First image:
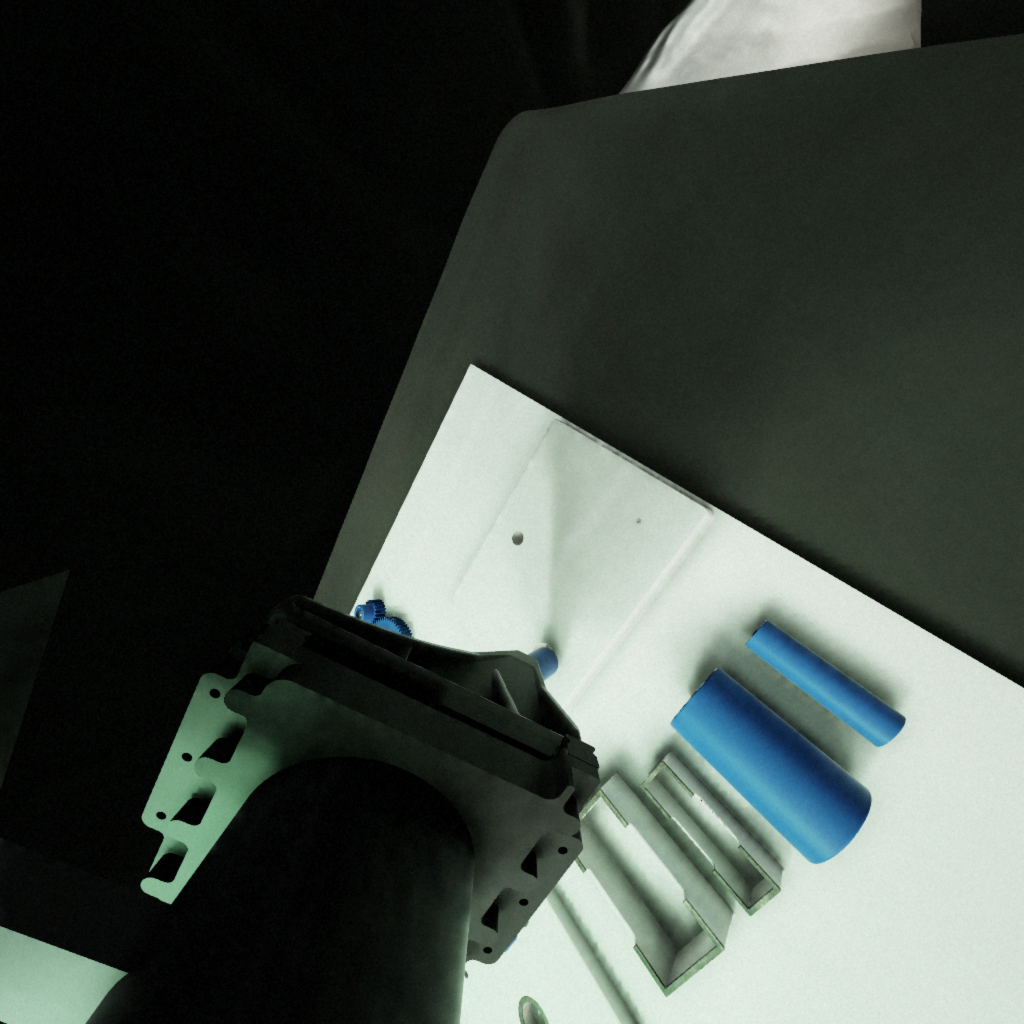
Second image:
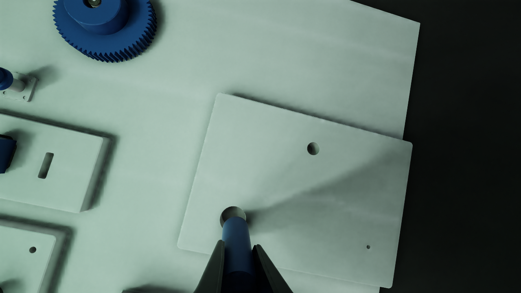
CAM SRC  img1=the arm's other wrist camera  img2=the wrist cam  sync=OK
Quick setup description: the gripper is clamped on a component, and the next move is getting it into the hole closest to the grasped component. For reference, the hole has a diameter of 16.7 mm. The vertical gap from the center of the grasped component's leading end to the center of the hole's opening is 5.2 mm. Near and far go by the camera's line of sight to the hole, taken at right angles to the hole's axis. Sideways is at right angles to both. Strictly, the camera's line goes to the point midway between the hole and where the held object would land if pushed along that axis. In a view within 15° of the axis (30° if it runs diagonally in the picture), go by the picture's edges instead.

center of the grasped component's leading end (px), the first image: (545, 661)
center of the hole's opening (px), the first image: (543, 658)
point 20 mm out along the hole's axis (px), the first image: (523, 665)
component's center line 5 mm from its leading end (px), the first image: (541, 663)
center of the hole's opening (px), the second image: (233, 219)
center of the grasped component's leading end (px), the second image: (235, 228)
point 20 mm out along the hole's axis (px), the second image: (232, 229)
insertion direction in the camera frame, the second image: [-0.11, 0.09, 0.99]
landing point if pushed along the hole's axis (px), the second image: (235, 225)
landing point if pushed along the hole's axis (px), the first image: (550, 659)
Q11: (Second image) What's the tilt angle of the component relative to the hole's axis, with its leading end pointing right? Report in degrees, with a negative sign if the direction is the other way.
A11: -2
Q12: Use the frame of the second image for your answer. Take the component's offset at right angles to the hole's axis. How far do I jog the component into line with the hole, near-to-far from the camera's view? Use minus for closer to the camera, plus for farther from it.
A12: -4.0 mm
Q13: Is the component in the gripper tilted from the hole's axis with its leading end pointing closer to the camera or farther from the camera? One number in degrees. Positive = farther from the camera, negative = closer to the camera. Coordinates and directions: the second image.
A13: -10
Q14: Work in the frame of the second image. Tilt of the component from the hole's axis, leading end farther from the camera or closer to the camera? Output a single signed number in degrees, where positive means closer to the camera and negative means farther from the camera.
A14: +10
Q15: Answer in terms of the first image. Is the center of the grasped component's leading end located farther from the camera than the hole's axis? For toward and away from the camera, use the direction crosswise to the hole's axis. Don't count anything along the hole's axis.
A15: no
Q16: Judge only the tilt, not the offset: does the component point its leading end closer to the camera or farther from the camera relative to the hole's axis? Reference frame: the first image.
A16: farther
